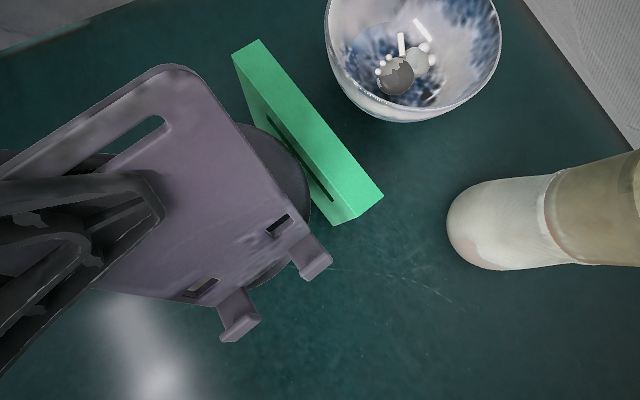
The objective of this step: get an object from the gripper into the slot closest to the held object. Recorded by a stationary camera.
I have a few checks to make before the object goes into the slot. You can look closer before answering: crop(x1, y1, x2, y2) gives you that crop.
crop(90, 0, 420, 330)
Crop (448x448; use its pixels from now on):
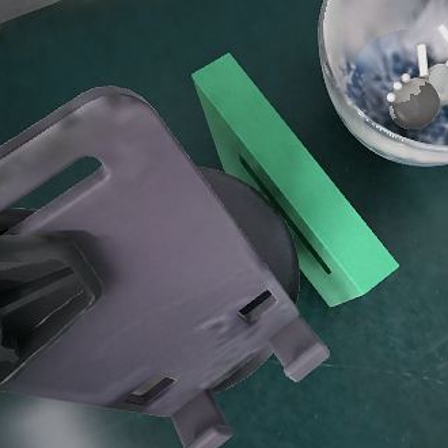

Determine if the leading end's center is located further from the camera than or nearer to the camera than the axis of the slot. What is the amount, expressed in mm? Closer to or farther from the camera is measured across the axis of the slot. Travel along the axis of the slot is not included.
Unclear from this view: somewhere between 18 mm nearer and 6 mm nearer. I'd look again from closer, or from another side.

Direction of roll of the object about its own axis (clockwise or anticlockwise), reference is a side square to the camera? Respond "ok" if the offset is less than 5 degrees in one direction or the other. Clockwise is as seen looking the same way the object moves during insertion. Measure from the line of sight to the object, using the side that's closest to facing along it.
Anticlockwise

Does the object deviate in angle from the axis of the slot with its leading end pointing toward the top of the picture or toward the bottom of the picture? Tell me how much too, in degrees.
Up, 1 degree

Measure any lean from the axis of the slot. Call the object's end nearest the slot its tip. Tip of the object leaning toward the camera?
Yes

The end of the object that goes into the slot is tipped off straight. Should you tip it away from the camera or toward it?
away

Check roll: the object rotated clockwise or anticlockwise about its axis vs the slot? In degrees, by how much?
Clockwise, 1 degree

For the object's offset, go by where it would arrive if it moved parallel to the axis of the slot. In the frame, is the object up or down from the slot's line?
It's up from the line in the frame.

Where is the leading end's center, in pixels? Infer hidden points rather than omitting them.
(277, 210)

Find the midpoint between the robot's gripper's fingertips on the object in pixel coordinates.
(76, 250)

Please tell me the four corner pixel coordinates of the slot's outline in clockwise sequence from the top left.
(237, 150), (332, 271), (328, 275), (240, 162)

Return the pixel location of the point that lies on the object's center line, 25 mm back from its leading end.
(224, 249)

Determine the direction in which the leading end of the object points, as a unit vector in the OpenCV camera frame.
[0.78, -0.61, 0.11]

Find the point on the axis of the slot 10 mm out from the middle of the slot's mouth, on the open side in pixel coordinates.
(264, 228)

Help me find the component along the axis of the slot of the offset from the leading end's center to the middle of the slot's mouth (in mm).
3 mm

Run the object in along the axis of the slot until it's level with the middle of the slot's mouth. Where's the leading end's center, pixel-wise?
(283, 206)

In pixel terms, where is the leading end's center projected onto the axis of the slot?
(277, 218)

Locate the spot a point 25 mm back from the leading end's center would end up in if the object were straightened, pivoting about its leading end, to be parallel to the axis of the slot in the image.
(223, 248)

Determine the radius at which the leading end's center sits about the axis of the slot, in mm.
9 mm
